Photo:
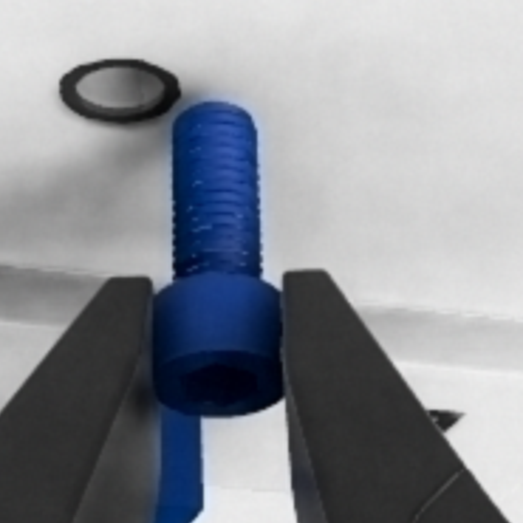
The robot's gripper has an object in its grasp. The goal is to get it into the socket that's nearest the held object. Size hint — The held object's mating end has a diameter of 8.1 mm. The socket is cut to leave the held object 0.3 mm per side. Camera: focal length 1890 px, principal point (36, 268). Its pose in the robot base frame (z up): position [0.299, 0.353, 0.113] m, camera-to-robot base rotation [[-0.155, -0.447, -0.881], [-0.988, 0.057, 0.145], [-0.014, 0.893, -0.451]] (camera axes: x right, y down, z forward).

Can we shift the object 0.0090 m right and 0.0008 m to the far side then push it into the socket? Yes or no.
No. That move goes the wrong way. Swing the object's rear end 5.7° to the far side, pivoting on its leading end. Move the object 0.0090 m left and 0.0008 m to the far side. Then guide it straight in.
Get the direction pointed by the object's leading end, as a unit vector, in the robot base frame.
[-0.10, 0.00, -0.99]
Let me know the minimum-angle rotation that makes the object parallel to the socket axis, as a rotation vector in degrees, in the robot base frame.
[0, -6, 0]
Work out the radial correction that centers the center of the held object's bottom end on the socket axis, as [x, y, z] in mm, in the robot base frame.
[0.0, 9.1, 0.0]
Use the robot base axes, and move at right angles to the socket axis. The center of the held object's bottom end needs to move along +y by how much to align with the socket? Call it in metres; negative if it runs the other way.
+0.0091
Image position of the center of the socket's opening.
(120, 91)
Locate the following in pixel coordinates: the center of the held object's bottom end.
(214, 127)
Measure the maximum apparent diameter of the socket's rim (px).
90 px
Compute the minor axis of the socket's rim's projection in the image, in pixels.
48 px
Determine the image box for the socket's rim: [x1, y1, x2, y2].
[74, 66, 164, 114]
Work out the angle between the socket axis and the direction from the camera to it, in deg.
57.9°
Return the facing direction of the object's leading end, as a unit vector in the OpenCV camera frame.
[0.03, -0.84, 0.54]
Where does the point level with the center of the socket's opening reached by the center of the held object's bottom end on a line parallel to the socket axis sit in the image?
(212, 84)
